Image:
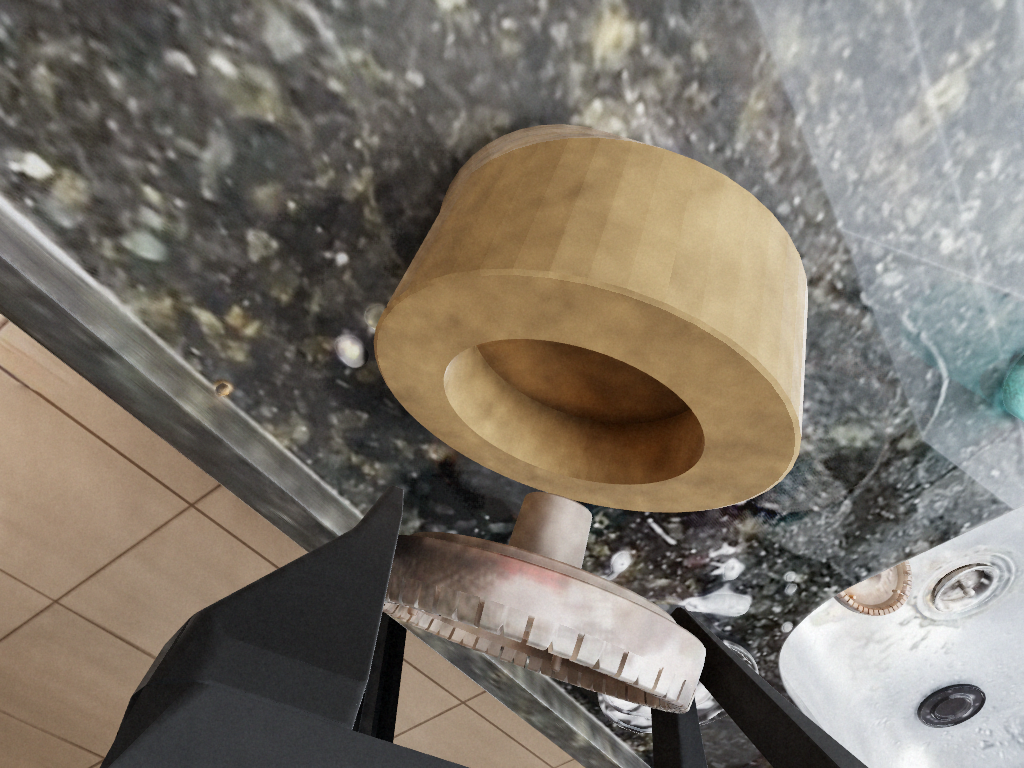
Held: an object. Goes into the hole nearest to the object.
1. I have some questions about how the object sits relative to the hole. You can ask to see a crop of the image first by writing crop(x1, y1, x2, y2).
crop(300, 160, 890, 750)
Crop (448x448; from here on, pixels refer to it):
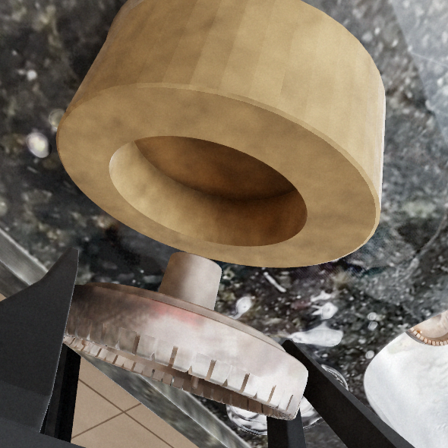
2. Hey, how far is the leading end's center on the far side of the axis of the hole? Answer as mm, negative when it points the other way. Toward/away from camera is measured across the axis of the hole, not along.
8.9
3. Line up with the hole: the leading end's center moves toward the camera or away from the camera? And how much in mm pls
8.9 mm toward
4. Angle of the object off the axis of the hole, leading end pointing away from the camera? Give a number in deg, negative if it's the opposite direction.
-1
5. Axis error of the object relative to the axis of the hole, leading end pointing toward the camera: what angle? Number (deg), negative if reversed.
1
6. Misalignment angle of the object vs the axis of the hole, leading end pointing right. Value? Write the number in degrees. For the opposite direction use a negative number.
0
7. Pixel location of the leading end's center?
(196, 262)
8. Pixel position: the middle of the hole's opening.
(202, 199)
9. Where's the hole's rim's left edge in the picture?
(109, 171)
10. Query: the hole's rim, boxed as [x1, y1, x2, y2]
[109, 135, 306, 246]
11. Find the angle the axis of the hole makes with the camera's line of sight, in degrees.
62
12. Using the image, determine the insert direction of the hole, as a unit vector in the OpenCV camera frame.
[0.31, -0.81, 0.50]
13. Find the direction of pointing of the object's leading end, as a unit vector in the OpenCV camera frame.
[0.30, -0.82, 0.48]
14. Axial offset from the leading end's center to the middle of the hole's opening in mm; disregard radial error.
20.6 mm
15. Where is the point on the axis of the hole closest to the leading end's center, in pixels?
(187, 250)
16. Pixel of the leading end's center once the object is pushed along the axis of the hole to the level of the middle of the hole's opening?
(210, 213)
